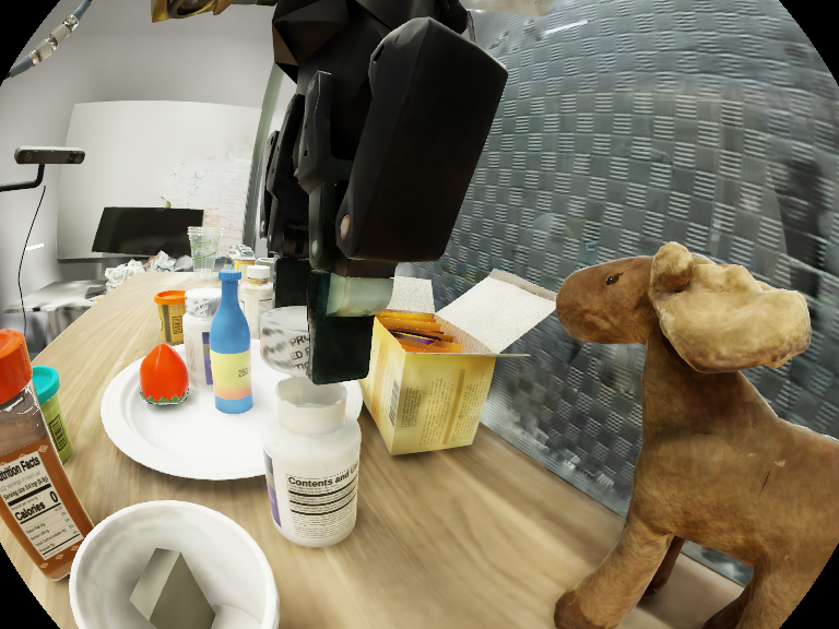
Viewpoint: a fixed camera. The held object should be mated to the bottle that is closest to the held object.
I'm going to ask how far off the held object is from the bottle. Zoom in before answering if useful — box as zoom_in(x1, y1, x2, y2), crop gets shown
zoom_in(220, 330, 370, 480)
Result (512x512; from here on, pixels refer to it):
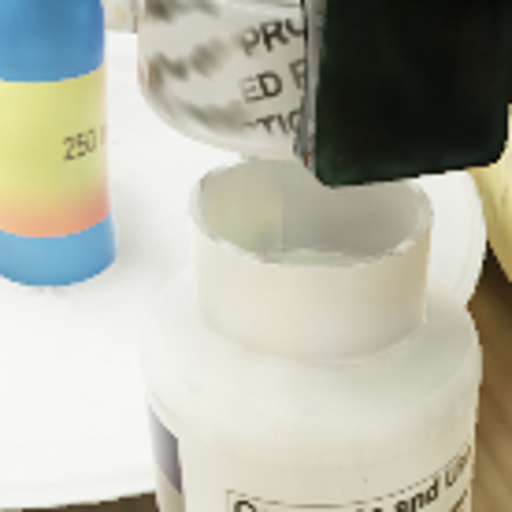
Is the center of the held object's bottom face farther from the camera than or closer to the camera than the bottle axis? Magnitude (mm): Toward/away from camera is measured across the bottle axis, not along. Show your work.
Lower end at [297, 95], bottle at [310, 202]
Gap along the axis ≈ 14.8 mm
Pushed straight on, it lands at [295, 206]
Its miss has a component of 4.1 px closer to the camera
Scale that way ≈ 3.82 px/mm
Offset = 4.1 / 3.82 = 1.1 mm
Answer: closer, 1.1 mm
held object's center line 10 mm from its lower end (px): [301, 15]
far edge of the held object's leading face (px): [300, 41]
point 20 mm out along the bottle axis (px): [315, 52]
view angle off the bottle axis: 62°
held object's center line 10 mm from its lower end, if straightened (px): [300, 15]
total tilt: 1°
